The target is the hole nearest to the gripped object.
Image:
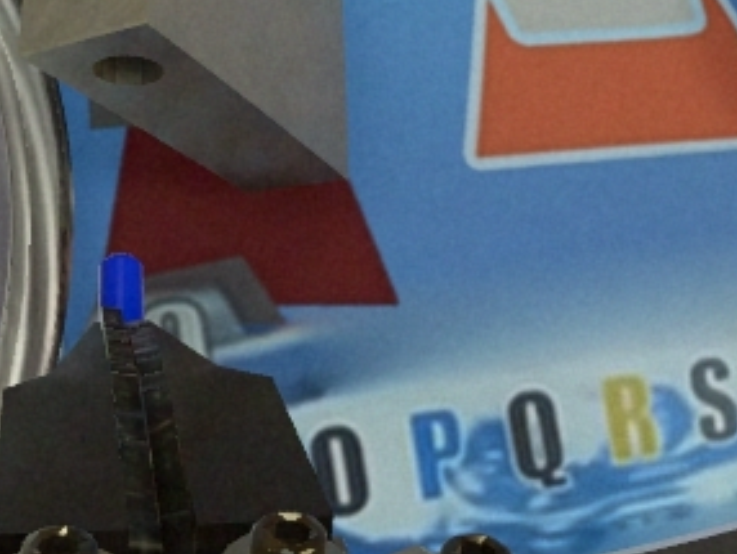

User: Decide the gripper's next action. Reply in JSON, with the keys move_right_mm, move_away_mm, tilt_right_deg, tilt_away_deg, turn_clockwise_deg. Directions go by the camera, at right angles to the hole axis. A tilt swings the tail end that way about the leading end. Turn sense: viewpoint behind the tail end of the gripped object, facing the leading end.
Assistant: {"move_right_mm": -0.2, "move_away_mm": -2.2, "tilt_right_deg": -3, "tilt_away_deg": 10, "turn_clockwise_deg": 0}

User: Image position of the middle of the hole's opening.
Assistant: (128, 70)

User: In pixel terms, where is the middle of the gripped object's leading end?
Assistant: (120, 258)

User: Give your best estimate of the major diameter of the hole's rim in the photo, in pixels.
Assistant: 72

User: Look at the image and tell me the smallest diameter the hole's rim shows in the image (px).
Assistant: 30

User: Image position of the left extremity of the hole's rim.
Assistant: (91, 69)

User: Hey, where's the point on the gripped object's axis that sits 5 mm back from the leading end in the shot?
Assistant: (121, 291)

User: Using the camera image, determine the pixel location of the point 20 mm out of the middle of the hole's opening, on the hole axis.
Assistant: (122, 201)

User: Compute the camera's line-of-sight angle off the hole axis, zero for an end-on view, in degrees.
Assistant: 65

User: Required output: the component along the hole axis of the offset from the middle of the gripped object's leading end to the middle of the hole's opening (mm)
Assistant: 27.7

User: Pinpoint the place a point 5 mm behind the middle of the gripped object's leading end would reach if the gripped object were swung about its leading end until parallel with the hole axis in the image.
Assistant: (118, 293)

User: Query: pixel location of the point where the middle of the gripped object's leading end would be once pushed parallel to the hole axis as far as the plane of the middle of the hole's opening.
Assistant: (129, 77)

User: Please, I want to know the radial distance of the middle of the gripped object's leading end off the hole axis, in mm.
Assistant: 2.2
